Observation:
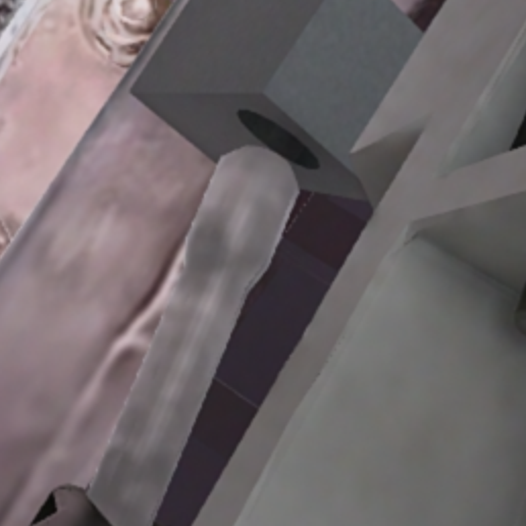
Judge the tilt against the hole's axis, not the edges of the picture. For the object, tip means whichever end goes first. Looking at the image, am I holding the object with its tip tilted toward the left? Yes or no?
Yes
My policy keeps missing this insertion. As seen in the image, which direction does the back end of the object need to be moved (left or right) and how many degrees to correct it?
Left, 11 degrees
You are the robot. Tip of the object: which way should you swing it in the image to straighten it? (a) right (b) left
a
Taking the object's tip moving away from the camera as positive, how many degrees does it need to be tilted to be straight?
-14°
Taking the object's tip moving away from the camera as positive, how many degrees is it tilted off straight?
14°
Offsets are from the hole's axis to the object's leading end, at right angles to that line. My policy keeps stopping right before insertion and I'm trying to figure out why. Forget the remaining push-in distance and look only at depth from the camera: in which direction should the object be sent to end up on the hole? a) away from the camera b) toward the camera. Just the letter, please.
a
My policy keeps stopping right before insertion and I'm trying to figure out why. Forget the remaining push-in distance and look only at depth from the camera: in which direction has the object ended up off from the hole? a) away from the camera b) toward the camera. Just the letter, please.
b
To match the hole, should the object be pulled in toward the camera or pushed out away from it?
Pushed out
